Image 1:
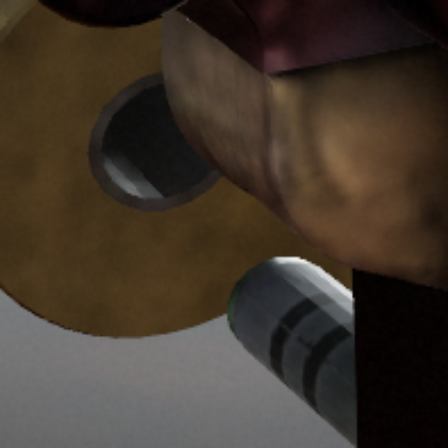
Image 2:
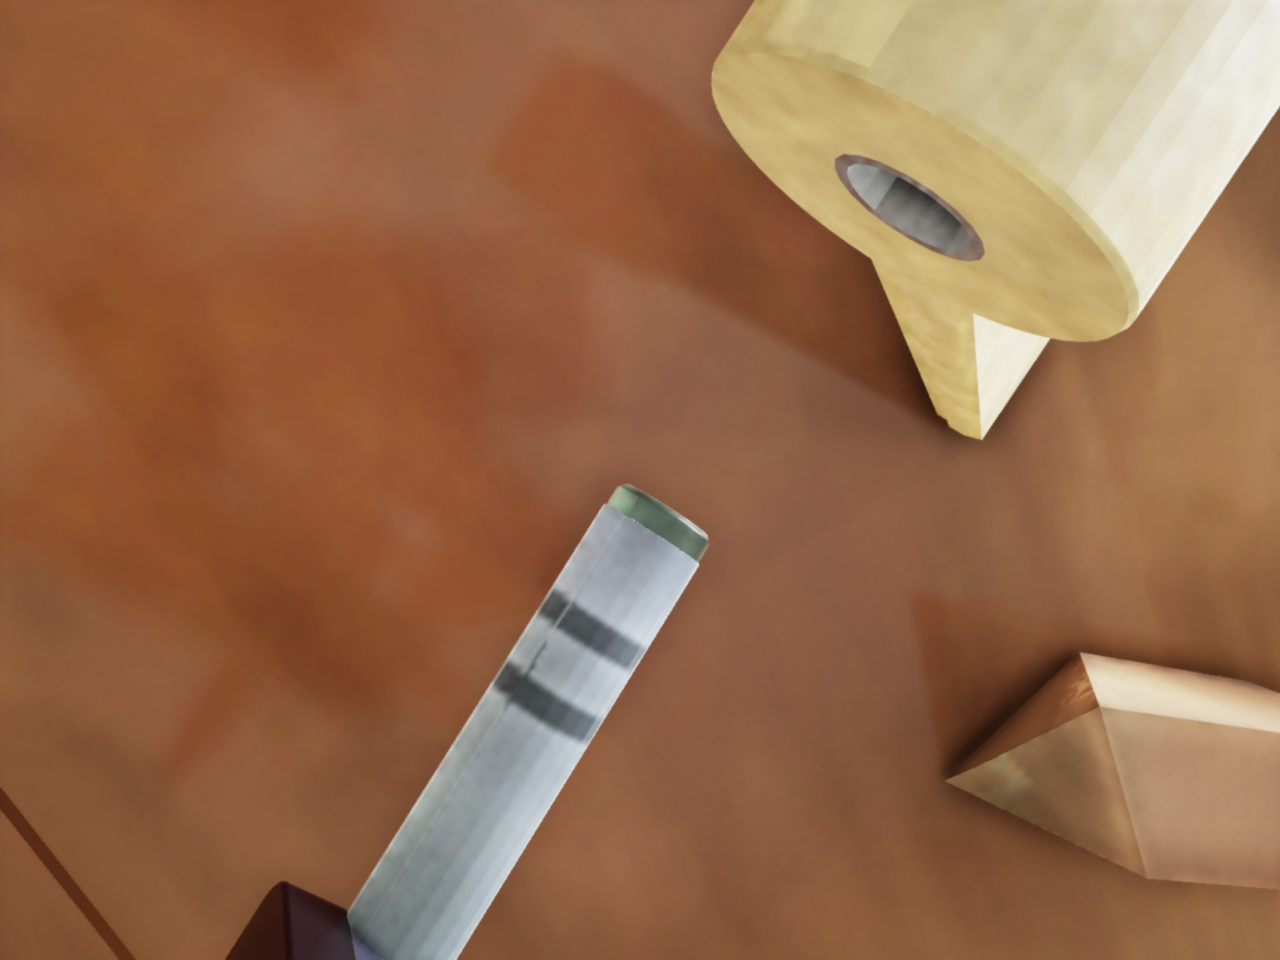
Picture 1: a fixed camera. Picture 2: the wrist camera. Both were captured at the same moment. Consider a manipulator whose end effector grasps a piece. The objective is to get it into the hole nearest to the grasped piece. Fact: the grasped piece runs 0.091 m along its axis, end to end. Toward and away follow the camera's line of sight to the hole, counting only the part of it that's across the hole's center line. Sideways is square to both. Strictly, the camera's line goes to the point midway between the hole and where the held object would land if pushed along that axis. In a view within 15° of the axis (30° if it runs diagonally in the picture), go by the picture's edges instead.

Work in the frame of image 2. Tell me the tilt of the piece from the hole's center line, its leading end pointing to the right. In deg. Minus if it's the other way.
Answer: -2
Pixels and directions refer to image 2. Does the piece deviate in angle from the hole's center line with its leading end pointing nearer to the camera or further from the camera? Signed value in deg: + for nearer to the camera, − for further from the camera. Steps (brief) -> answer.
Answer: Leading end at (667, 509)
30 mm back along its center line: (431, 887)
If it were straight, that would be at (431, 863)
The difference has a component of 22.6 px nearer to the camera
At about 6.38 px/mm, that's 22.6 / 6.38 = 3.5 mm
Its back end leans asin(3.5 / 30) = 7° that way, so its leading end points further from the camera
Final answer: -7
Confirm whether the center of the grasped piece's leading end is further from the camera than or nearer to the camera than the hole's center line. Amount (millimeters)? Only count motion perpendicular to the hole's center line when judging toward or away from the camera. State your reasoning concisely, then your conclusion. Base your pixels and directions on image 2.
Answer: Image 2: leading end at (667, 509), hole at (907, 209)
Image 1: leading end at (275, 303), hole at (165, 141)
Let g be the gap along the axis, d the offset away from image 2's camera, and s the offset to the right in image 2
s ≈ -2.4 mm
In image 2 it looks 25.1 mm out along the axis: 0.95 g + 0.3 d = 25.1
In image 1 it looks 13.3 mm out along the axis: 0.53 g + 0.82 d + 0.22 s = 13.3
Solving: g = 26.5 mm, d = -0.3 mm
Final answer: 0.3 mm nearer
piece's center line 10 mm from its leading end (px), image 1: (332, 351)
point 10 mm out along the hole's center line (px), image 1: (215, 194)
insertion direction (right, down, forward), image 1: [-0.36, -0.39, 0.85]
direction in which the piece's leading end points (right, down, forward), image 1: [-0.34, -0.28, 0.90]
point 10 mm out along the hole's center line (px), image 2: (827, 330)
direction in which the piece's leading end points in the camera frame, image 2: [0.53, -0.84, 0.09]
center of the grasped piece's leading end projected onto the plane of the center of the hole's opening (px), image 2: (879, 189)
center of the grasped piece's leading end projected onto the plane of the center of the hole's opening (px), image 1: (136, 153)
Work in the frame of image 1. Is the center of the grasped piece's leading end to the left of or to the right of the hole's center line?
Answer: left
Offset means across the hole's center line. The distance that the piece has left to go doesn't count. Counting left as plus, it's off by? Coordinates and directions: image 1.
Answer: 2.2 mm
